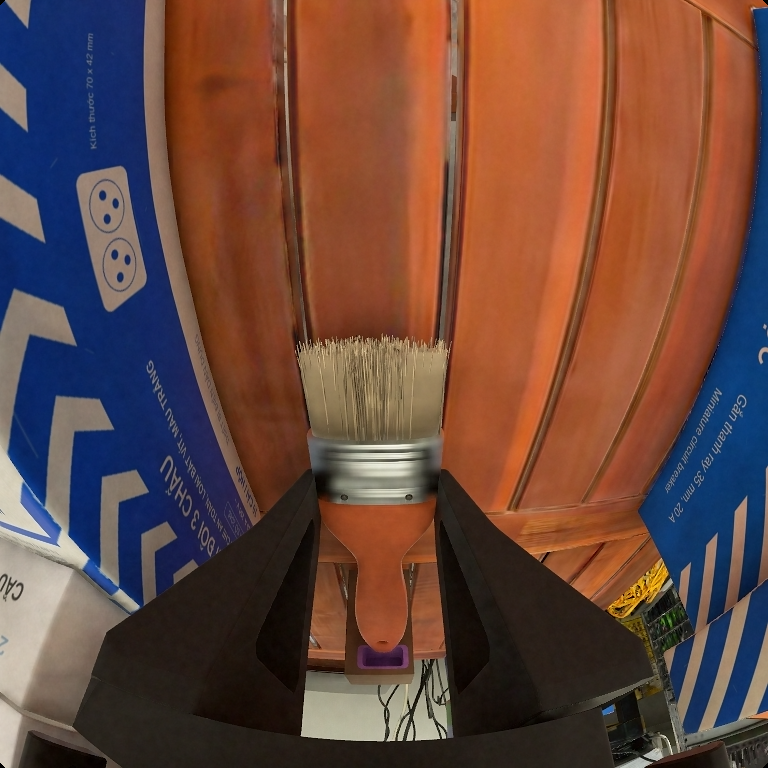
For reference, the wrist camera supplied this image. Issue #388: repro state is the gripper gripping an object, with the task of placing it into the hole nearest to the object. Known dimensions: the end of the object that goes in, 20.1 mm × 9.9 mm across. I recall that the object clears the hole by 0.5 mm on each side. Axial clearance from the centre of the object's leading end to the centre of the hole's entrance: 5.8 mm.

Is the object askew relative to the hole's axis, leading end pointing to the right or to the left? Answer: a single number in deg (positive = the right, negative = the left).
0
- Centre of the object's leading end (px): [383, 647]
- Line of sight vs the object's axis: 23°
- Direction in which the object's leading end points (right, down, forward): [0.01, 0.89, 0.45]
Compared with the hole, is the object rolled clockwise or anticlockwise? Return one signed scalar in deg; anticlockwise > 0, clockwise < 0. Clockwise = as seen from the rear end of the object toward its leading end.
-1
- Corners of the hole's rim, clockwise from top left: [362, 647], [402, 647], [403, 665], [362, 666]
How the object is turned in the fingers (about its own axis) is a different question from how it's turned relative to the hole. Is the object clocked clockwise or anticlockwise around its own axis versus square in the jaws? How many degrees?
0°
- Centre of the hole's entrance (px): [382, 656]
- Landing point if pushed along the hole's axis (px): [383, 649]
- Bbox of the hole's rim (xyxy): [362, 647, 403, 666]
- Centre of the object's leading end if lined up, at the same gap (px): [382, 654]
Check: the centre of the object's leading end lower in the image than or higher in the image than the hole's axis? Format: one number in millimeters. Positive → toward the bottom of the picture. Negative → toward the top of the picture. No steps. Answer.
-4.3
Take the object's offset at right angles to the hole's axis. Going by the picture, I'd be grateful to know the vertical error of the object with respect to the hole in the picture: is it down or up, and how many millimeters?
Up, 4.3 mm
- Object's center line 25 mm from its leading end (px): [382, 627]
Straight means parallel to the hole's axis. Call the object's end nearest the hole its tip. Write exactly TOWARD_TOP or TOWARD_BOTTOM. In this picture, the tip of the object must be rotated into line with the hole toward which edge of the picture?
TOWARD_TOP
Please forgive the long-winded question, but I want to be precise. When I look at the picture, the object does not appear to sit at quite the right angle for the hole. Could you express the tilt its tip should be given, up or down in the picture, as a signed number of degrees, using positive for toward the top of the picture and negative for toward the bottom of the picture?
+9°
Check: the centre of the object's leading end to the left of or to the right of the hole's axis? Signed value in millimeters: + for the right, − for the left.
0.3
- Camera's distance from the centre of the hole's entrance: 21.2 cm
